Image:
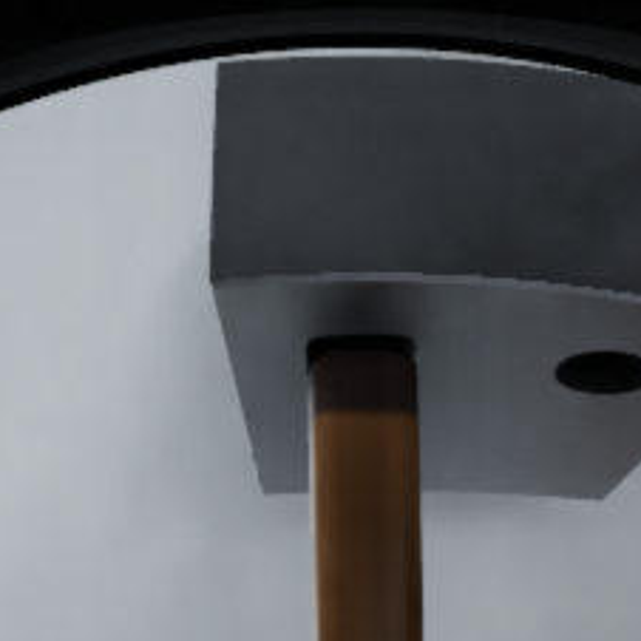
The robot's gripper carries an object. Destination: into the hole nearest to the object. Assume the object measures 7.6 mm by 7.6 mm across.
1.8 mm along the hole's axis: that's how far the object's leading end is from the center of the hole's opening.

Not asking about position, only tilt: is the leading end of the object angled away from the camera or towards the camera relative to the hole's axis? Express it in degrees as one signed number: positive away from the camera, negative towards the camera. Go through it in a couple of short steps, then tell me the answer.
Leading end at (361, 365)
10 mm back along its center line: (363, 484)
If it were straight, that would be at (365, 480)
The difference has a component of 5.2 px away from the camera
At about 4.58 px/mm, that's 5.2 / 4.58 = 1.1 mm
Its rear end leans asin(1.1 / 10) = 6° that way, so its leading end points towards the camera
So: -6

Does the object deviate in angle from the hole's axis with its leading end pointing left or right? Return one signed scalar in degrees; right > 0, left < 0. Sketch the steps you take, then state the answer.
Leading end at (361, 365)
10 mm back along its center line: (363, 484)
If it were straight, that would be at (365, 480)
The difference has a component of 2.0 px left
At about 13.98 px/mm, that's 2.0 / 13.98 = 0.1 mm
Its rear end leans asin(0.1 / 10) = 1° that way, so its leading end points right
So: +1

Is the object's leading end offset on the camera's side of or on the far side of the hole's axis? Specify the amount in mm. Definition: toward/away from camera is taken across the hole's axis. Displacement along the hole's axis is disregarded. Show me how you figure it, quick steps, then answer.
Leading end at (361, 365), hole at (360, 359)
Gap along the axis ≈ 1.8 mm
Pushed straight in, it lands at (360, 346)
Its miss has a component of 13.4 px towards the camera
Scale that way ≈ 5.86 px/mm
Offset = 13.4 / 5.86 = 2.3 mm
So: 2.3 mm to the camera's side

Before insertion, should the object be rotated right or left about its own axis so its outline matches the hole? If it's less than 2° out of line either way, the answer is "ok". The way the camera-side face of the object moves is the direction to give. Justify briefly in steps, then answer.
Across its leading end, its midline runs from (309, 364) to (412, 367)
Matched to the hole, that would run from (309, 366) to (412, 366)
So it's rolled about 5° right
So: left

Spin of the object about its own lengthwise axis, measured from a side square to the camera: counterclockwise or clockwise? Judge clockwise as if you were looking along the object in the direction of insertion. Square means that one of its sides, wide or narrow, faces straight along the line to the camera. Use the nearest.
clockwise
